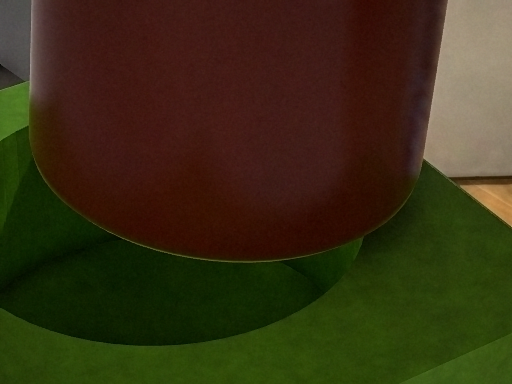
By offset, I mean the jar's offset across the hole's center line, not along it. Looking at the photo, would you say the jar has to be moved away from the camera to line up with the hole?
No
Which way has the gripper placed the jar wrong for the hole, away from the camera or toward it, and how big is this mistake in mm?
Away from the camera, 8.7 mm.
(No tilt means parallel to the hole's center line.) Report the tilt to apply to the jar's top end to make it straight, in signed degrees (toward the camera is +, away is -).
+2°
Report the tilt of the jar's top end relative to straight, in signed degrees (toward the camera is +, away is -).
-2°
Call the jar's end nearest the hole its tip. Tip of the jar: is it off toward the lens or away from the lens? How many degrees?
Toward the lens, 2°
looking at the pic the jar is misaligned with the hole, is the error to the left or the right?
to the right
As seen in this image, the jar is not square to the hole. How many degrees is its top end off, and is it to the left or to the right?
4 degrees, to the right
